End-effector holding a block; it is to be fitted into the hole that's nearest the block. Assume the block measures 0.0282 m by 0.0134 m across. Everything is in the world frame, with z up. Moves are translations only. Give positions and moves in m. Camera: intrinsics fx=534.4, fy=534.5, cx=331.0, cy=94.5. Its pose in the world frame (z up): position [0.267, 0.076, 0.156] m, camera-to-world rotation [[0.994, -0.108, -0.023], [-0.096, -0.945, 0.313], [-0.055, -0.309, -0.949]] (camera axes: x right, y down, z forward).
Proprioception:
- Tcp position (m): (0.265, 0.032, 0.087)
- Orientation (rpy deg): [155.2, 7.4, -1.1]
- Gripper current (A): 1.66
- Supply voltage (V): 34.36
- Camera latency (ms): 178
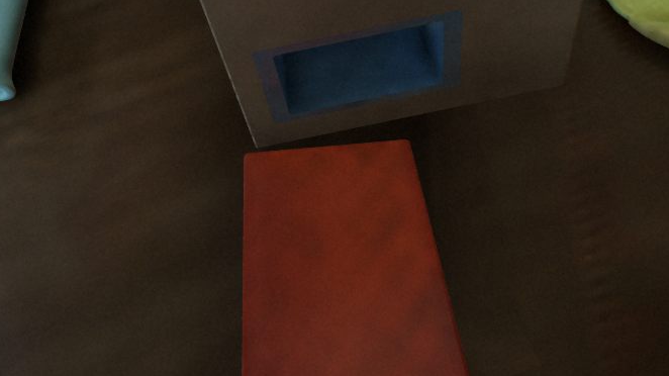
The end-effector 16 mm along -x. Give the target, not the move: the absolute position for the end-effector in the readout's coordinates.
(0.249, 0.032, 0.087)
